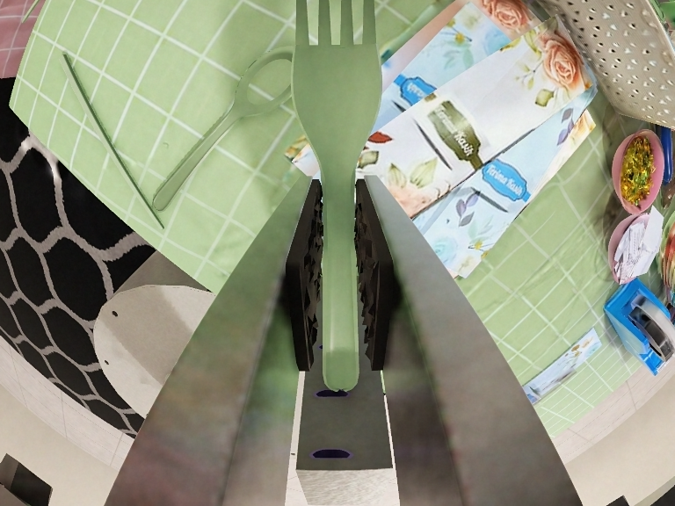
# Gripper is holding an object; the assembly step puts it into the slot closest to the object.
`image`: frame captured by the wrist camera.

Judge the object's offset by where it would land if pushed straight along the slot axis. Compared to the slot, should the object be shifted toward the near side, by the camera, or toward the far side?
Toward the far side, 10.2 mm.
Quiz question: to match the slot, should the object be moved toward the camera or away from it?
Away from it
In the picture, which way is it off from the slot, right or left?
right
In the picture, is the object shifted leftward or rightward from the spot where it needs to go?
It's shifted rightward.
